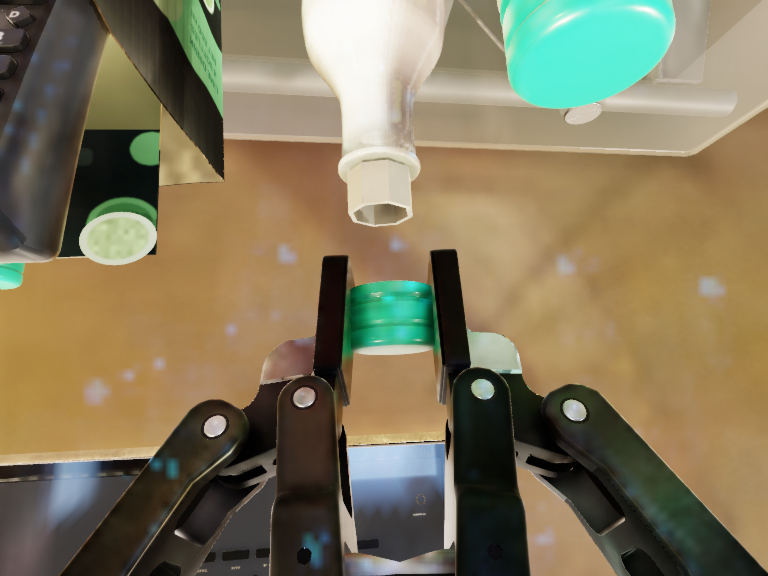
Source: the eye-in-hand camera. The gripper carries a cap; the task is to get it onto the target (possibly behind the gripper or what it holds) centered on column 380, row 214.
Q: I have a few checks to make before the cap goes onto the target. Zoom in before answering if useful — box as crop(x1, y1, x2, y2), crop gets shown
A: crop(290, 120, 580, 410)
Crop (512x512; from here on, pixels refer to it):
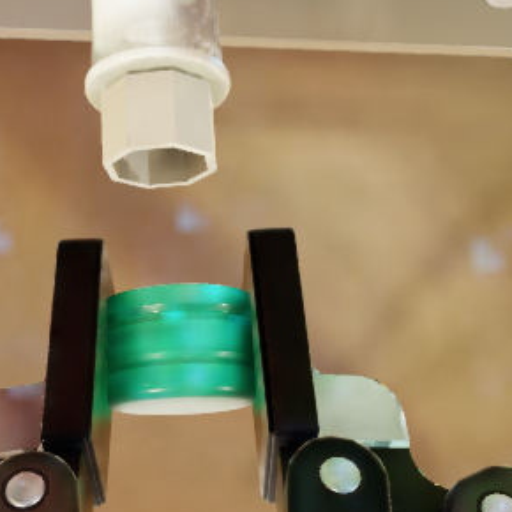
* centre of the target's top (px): (160, 167)
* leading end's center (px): (178, 303)
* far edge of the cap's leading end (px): (178, 321)
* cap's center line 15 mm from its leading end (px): (182, 395)
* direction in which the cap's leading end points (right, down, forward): [-0.04, -0.97, 0.26]
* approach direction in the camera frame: [-0.04, -0.97, 0.23]
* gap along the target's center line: 26 mm
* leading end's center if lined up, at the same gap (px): (165, 310)

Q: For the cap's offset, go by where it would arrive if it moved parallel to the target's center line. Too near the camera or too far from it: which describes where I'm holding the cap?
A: Too near the camera.

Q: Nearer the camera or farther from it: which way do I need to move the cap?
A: Farther from it.

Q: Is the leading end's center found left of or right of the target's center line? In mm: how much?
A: right, 2 mm

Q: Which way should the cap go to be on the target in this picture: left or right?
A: left

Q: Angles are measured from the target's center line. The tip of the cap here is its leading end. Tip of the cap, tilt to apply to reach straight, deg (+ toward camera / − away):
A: 2°

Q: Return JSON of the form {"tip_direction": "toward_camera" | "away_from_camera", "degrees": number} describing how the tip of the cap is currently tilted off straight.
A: {"tip_direction": "away_from_camera", "degrees": 2}
